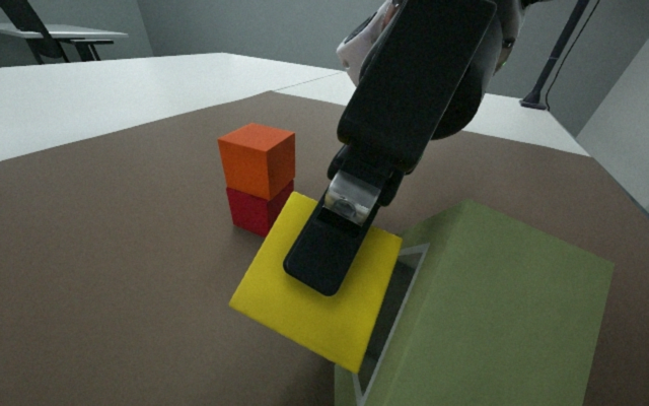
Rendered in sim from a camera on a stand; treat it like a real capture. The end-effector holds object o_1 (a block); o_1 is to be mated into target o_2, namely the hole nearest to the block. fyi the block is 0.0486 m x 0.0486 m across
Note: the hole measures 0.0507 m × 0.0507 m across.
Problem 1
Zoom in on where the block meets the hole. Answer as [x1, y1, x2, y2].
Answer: [220, 136, 490, 406]
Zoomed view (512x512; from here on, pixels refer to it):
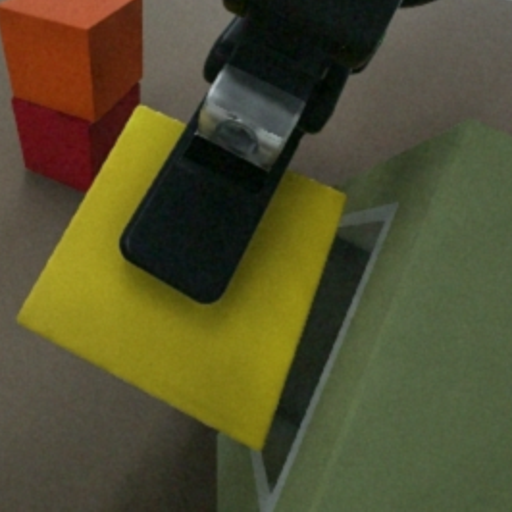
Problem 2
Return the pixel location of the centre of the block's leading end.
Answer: (284, 312)
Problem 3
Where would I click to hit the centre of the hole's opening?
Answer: (305, 325)
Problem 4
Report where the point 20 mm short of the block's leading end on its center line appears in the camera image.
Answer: (206, 274)
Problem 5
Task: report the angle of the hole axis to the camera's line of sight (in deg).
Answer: 77.1°
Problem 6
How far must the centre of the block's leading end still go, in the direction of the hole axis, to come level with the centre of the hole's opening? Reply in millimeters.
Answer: 5 mm
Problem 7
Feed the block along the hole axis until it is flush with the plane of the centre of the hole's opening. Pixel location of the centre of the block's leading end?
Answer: (305, 323)
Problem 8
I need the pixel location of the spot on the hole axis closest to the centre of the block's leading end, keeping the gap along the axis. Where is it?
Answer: (284, 313)
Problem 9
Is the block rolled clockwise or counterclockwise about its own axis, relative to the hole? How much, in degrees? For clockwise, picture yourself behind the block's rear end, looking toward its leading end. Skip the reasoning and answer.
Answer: counterclockwise, 8.7°
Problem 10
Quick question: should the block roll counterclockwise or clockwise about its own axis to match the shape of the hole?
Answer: clockwise
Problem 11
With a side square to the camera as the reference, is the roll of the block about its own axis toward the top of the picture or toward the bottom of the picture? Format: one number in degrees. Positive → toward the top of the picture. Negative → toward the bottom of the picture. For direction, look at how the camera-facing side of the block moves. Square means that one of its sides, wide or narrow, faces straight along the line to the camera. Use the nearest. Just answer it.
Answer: 5.0
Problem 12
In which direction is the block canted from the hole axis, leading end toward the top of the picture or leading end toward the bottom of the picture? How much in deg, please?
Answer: up, 2.7°
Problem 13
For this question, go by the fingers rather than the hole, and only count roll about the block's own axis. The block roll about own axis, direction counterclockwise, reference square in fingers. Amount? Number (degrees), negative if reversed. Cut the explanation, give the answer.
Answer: 1.8
